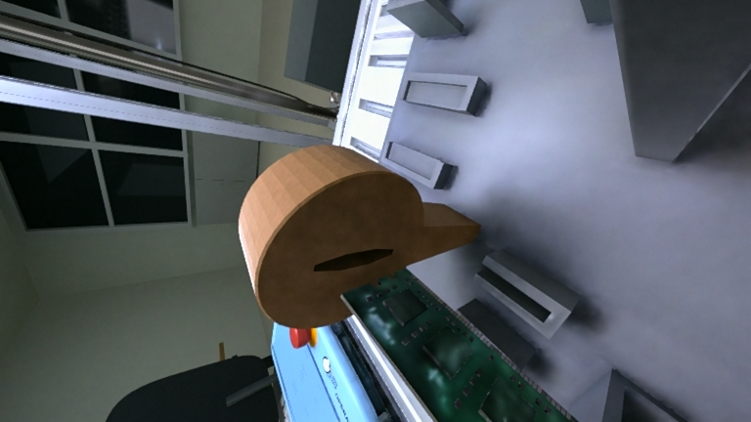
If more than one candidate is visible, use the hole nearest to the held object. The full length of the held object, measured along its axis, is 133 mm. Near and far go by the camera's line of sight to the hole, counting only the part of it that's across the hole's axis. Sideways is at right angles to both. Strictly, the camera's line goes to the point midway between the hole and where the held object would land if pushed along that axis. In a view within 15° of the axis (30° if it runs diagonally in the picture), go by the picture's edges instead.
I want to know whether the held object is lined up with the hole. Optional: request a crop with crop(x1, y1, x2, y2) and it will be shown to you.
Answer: crop(240, 122, 540, 422)
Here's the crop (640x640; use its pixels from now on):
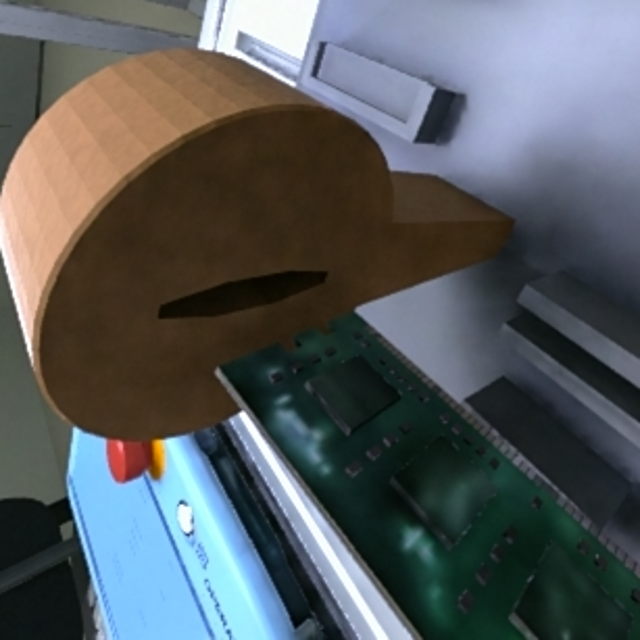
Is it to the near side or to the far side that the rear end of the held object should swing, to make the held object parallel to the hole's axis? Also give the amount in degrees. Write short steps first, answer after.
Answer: Leading end at (294, 337)
30 mm back along its center line: (461, 512)
If it were straight, that would be at (451, 522)
The difference has a component of 2.8 px to the far side
At about 1.24 px/mm, that's 2.8 / 1.24 = 2.3 mm
Its rear end leans asin(2.3 / 30) = 4° that way, so its leading end points to the near side
Answer: 4 deg to the near side
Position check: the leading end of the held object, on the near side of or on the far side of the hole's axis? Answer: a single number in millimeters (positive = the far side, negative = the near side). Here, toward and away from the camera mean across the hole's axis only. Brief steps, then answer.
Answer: Leading end at (294, 337), hole at (253, 292)
Gap along the axis ≈ 9.1 mm
Pushed straight in, it lands at (263, 300)
Its miss has a component of 12.0 px to the far side
Scale that way ≈ 3.6 px/mm
Offset = 12.0 / 3.6 = 3.3 mm
Answer: 3.3
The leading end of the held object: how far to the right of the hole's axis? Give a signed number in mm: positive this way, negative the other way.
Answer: 0.4
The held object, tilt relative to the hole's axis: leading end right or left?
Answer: left
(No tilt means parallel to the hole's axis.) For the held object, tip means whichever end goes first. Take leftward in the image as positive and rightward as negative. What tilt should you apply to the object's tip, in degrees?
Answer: -3°
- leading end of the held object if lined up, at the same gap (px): (285, 330)
